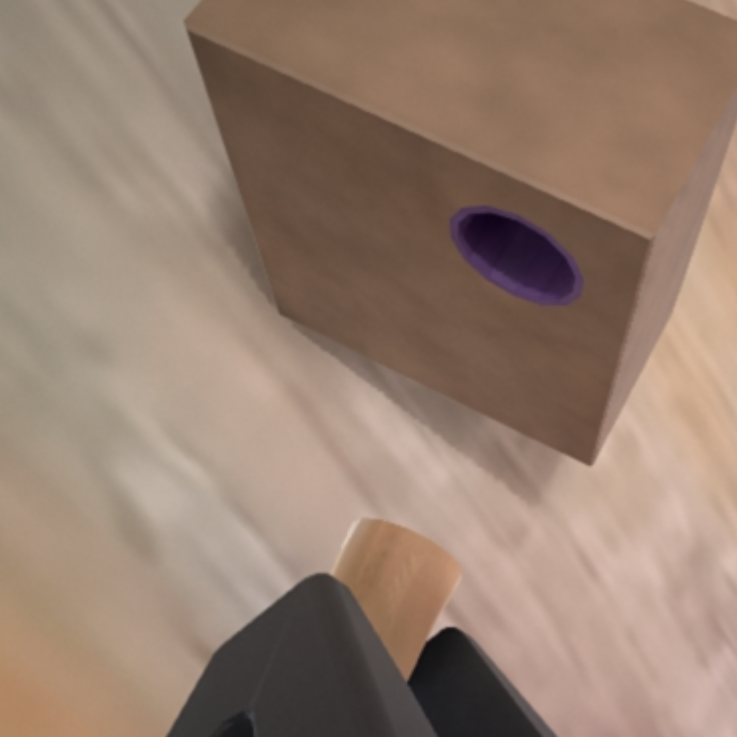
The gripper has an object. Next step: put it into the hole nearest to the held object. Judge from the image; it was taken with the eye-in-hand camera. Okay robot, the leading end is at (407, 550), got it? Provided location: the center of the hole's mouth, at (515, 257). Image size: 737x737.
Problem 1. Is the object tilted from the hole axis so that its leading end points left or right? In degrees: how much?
3° left
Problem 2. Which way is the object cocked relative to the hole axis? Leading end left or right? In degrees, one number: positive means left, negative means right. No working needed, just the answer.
+3
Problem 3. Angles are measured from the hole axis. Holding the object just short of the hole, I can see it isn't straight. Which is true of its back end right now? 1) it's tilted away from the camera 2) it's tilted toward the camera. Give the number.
2
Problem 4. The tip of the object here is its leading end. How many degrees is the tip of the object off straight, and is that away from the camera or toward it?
5°, away from the camera
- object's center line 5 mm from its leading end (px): (384, 595)
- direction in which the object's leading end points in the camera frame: [0.38, -0.79, 0.48]
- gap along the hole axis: 34.3 mm
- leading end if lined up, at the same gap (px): (354, 520)
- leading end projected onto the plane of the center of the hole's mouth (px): (562, 283)
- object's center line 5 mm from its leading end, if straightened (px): (381, 594)
